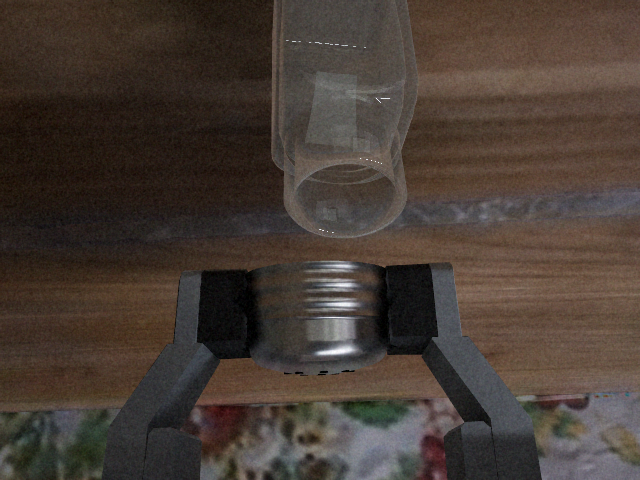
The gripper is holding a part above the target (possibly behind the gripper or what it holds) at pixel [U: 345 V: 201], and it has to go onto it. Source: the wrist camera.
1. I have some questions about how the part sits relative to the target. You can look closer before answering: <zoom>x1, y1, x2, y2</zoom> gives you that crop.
<zoom>120, 20, 460, 360</zoom>
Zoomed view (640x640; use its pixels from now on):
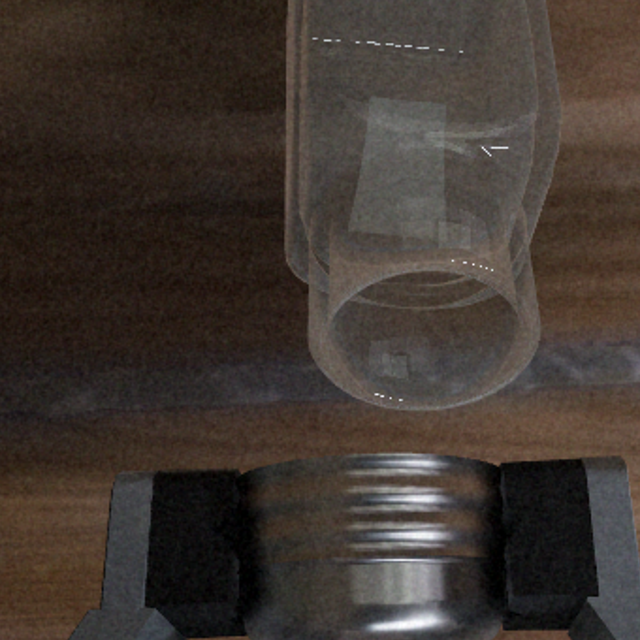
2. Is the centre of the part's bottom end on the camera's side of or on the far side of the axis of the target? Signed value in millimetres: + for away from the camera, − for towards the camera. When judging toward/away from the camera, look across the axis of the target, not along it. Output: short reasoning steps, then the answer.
Leading end at x=369, y=480, target at x=424, y=340
Gap along the axis ≈ 17.9 mm
Pushed straight on, it lands at x=367, y=368
Its miss has a component of 25.0 px away from the camera
Scale that way ≈ 4.93 px/mm
Offset = 25.0 / 4.93 = 5.1 mm
Answer: 5.1
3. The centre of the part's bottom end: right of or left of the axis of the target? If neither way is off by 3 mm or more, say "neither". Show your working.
Leading end at x=369, y=480, target at x=424, y=340
Gap along the axis ≈ 17.9 mm
Pushed straight on, it lands at x=367, y=368
Its miss has a component of 58.2 px left
Scale that way ≈ 7.62 px/mm
Offset = 58.2 / 7.62 = 7.6 mm
Answer: Left
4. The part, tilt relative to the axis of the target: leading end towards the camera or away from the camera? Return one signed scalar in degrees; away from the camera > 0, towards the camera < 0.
-23
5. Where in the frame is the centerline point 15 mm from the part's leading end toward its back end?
x=373, y=604
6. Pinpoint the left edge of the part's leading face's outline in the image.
x=236, y=485
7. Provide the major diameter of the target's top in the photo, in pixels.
233 px
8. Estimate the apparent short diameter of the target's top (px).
155 px
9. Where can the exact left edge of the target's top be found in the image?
x=307, y=345
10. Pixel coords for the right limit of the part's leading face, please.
x=502, y=475
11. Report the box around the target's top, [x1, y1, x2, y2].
[308, 256, 540, 411]
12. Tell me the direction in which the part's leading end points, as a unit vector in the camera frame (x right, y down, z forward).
[-0.04, -0.97, 0.24]
